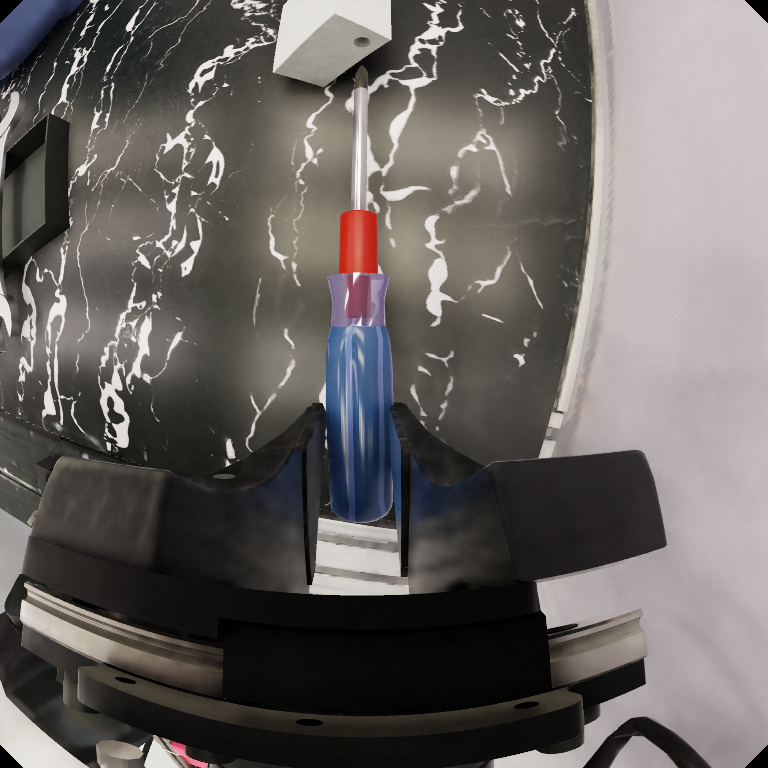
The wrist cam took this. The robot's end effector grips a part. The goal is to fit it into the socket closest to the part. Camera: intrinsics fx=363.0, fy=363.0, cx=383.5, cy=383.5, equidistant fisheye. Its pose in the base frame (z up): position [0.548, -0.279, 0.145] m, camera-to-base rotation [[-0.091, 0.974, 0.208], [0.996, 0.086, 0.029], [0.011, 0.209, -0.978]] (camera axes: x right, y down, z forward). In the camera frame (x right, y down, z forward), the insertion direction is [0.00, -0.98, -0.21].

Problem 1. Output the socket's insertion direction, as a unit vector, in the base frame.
[-1.00, -0.09, 0.00]
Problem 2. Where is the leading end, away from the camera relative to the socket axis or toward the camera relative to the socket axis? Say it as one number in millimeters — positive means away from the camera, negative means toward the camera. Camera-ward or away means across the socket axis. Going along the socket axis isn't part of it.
-3
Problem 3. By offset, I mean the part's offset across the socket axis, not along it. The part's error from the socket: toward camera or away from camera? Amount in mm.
Toward camera, 3 mm.
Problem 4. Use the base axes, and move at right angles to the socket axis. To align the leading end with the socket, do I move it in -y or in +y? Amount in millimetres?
0 mm
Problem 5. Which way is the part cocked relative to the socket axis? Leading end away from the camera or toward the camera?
Away
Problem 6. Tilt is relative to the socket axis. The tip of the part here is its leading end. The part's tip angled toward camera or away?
away
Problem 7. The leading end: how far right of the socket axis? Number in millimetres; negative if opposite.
0
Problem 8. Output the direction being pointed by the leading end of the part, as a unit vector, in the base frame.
[-0.99, -0.09, -0.05]
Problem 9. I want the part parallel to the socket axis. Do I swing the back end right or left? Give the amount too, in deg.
0°
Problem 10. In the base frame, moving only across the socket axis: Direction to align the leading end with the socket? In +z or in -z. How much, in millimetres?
3 mm -z
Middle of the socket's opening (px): (362, 42)
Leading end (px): (361, 66)
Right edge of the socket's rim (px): (371, 42)
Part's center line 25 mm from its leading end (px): (360, 106)
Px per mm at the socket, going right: 2.1
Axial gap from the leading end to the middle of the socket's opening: 19 mm
